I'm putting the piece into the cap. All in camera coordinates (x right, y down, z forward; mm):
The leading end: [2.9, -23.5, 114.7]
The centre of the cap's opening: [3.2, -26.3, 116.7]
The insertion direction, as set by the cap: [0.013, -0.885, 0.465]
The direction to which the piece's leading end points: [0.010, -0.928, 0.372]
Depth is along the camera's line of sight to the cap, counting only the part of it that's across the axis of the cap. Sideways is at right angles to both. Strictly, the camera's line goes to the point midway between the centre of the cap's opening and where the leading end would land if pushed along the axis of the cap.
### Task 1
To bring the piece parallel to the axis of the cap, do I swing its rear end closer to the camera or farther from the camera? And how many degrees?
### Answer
6 degrees closer
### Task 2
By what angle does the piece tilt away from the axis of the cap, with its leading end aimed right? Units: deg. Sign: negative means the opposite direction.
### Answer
0
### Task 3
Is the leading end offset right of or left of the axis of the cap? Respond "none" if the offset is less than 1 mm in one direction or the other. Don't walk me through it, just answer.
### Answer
none
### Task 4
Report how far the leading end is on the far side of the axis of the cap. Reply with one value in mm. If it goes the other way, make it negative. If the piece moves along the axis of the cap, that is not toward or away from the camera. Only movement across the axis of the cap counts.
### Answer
-0.5
